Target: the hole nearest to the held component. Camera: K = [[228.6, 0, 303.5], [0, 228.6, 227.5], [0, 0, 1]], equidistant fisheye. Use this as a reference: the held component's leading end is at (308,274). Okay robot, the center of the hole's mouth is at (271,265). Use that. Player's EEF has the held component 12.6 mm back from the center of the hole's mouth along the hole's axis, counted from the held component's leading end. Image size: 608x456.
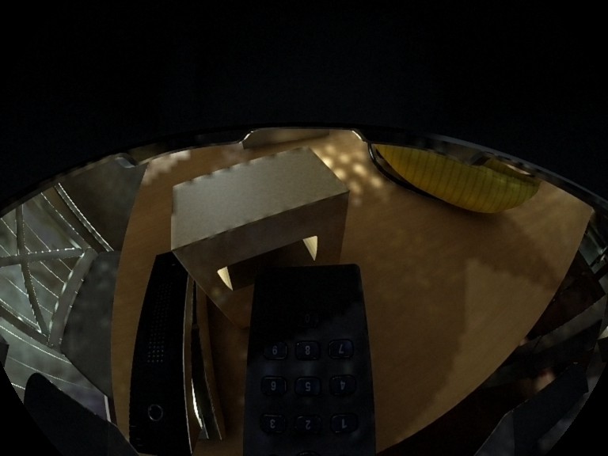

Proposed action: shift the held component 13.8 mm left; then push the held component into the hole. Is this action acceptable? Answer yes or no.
No. Tilt the held component's tail end 23° right, pivoting on its leading end. Turn it 2° clockwise, as seen from its tail end. Then make that move, and guide it straight in.
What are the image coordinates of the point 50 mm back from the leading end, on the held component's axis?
(309,390)
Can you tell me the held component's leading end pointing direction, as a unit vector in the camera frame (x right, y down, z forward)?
[0.00, -0.77, 0.64]
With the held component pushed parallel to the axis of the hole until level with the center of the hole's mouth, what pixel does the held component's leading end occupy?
(297,253)
